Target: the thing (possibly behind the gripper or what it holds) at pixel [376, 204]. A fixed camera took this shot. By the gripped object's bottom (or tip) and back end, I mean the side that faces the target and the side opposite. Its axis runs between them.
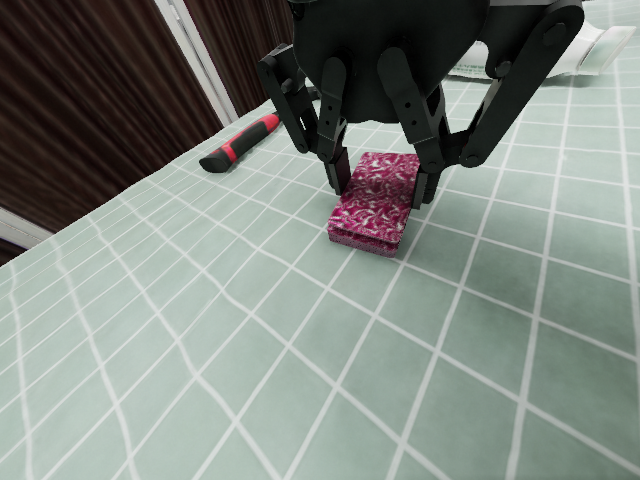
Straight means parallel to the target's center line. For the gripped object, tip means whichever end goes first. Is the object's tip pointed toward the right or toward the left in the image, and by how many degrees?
Toward the right, 3°
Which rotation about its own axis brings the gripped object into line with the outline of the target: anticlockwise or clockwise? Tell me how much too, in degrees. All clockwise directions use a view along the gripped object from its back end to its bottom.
0°
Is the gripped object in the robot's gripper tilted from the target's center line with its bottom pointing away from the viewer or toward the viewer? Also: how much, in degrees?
Away, 9°
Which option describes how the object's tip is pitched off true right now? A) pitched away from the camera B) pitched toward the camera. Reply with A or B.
A
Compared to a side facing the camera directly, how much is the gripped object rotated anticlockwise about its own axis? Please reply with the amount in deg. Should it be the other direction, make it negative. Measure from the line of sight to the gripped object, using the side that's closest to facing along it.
-20
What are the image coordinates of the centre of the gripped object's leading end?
(378, 192)
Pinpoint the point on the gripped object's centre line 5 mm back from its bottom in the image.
(377, 188)
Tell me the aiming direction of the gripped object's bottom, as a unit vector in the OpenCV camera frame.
[0.28, 0.47, 0.84]
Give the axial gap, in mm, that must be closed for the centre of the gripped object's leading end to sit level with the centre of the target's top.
11.2 mm
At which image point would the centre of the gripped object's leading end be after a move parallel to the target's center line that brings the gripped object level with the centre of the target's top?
(377, 202)
